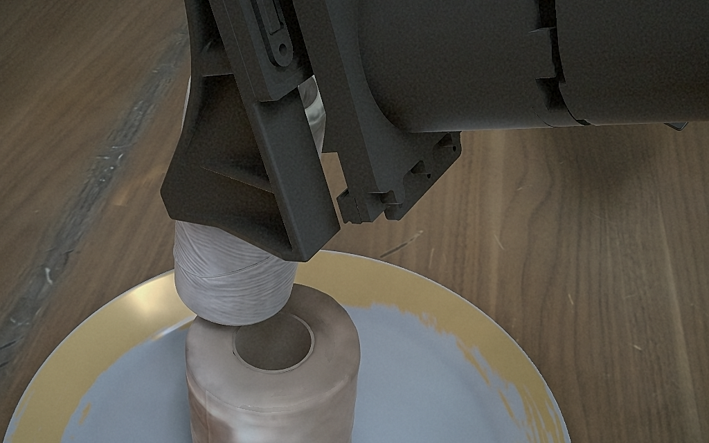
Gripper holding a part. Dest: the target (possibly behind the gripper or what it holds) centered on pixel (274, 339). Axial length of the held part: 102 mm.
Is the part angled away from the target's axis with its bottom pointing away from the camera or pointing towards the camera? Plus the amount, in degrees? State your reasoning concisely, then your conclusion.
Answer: Bottom at [233, 286]
20 mm back along its center line: [237, 251]
If it were straight, that would be at [231, 250]
The difference has a component of 0.8 px towards the camera
At about 1.66 px/mm, that's 0.8 / 1.66 = 0.5 mm
Its rear end leans asin(0.5 / 20) = 1° that way, so its bottom points away from the camera
=> Away, 1 degree

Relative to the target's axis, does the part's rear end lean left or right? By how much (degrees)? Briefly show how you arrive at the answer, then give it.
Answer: Bottom at [233, 286]
20 mm back along its center line: [237, 251]
If it were straight, that would be at [231, 250]
The difference has a component of 5.9 px right
At about 2.49 px/mm, that's 5.9 / 2.49 = 2.4 mm
Its rear end leans asin(2.4 / 20) = 7° that way, so its bottom points left
=> Right, 7 degrees

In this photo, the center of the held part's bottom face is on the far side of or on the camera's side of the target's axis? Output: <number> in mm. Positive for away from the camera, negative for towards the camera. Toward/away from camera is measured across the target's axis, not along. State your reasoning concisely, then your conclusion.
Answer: Bottom at [233, 286], target at [274, 339]
Gap along the axis ≈ 6.5 mm
Pushed straight on, it lands at [233, 297]
Its miss has a component of 43.7 px away from the camera
Scale that way ≈ 1.76 px/mm
Offset = 43.7 / 1.76 = 24.8 mm
=> 24.8

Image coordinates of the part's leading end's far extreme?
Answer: [233, 247]

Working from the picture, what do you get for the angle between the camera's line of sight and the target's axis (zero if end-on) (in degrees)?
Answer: 42 degrees

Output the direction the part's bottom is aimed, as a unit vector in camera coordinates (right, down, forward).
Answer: [-0.18, 0.74, 0.64]
